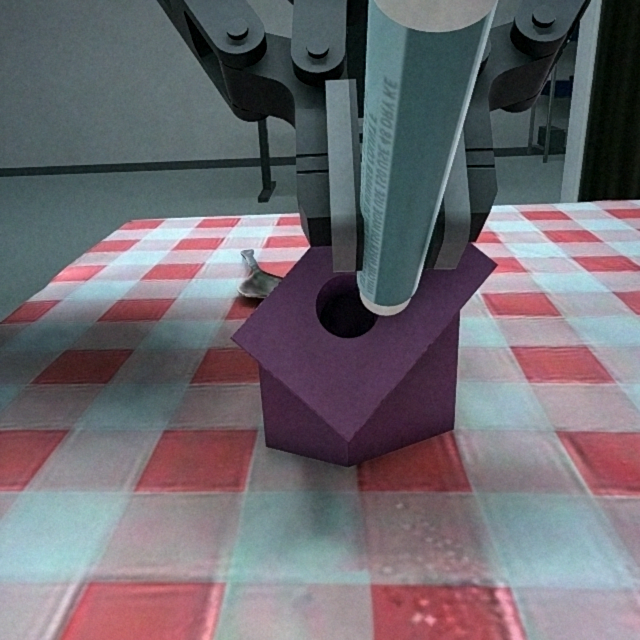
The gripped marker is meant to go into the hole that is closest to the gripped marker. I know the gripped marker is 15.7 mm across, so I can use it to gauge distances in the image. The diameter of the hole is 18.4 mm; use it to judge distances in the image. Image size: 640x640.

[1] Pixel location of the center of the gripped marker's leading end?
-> (385, 293)

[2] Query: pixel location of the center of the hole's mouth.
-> (347, 306)

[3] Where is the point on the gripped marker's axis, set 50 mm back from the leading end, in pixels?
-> (401, 193)

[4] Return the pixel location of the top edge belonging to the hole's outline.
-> (347, 274)

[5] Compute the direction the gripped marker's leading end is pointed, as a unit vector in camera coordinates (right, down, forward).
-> [0.04, 0.35, 0.94]

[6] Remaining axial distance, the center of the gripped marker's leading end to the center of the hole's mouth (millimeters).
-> Unclear when looking along the axis: probably 0 to 14 mm. A side view would settle it.

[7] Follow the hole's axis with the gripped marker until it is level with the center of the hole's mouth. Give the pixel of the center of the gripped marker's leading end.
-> (383, 297)

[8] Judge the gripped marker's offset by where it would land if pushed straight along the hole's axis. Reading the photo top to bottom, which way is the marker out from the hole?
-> Toward the top

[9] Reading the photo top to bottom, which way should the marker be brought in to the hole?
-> Toward the bottom

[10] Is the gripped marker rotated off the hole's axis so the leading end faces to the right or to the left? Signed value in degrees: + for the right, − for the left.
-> 0

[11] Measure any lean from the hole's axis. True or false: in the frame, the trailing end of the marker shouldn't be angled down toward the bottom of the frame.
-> False
